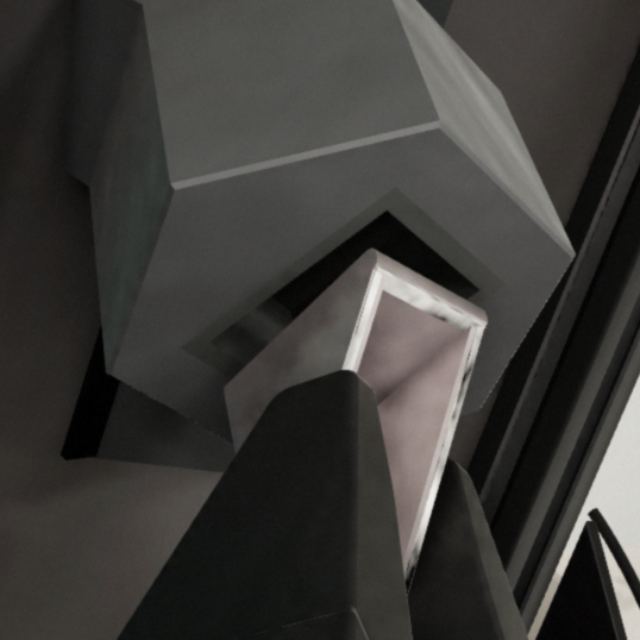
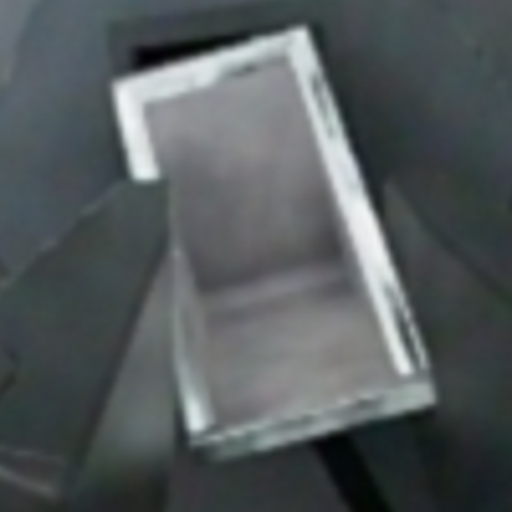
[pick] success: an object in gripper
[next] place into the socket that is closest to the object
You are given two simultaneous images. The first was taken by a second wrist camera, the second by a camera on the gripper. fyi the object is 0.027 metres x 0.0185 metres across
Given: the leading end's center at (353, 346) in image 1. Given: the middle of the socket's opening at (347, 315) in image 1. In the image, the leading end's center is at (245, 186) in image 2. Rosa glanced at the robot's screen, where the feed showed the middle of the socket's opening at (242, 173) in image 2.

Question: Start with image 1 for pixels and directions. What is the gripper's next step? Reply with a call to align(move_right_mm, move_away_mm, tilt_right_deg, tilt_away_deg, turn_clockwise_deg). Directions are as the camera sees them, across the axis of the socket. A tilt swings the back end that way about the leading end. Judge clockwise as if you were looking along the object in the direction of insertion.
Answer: align(0.2, -0.1, 0, 0, 9)
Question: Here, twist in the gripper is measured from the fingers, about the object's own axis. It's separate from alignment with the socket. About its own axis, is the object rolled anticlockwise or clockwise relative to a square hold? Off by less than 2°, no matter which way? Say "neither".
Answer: Anticlockwise
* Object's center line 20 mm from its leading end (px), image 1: (390, 475)
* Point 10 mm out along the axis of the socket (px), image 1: (363, 374)
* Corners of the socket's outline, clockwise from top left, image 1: (208, 342), (386, 210), (480, 290), (313, 407)
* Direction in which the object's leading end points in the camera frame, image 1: [-0.28, -0.72, 0.64]
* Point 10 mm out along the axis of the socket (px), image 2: (248, 194)
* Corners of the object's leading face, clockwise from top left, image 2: (113, 79), (301, 24), (375, 291), (192, 341)
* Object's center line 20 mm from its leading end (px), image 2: (260, 236)
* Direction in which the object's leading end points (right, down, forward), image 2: [0.03, -0.15, 0.99]
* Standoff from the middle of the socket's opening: 5.2 mm
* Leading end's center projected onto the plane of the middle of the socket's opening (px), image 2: (242, 175)
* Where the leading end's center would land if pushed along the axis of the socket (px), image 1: (345, 316)
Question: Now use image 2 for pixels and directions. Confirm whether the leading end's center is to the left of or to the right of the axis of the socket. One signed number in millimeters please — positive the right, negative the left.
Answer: 0.0
